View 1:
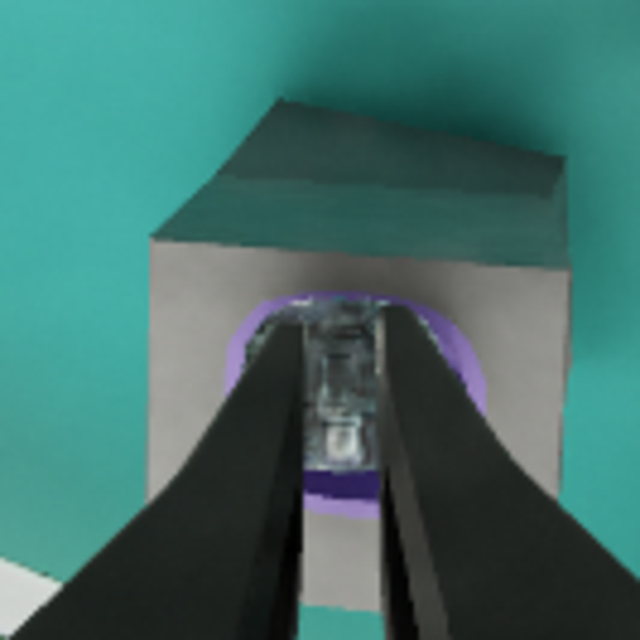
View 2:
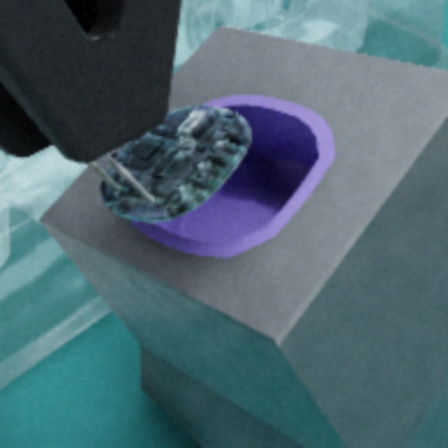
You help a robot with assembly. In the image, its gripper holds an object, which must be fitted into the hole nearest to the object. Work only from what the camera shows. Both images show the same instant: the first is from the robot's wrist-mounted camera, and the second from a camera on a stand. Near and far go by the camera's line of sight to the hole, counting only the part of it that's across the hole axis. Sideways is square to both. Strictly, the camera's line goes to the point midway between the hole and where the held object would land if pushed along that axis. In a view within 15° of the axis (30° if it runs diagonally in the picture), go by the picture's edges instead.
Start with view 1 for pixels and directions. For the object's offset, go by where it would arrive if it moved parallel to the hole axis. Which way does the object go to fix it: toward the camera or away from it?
Away from the camera, 6.1 mm.
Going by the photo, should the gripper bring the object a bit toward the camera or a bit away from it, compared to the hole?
A bit away from the camera, 6.1 mm.
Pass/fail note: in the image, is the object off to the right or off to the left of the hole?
Off to the left
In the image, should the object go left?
No
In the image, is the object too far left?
Yes
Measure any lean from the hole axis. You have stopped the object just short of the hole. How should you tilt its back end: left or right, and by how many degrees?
Left, 7°
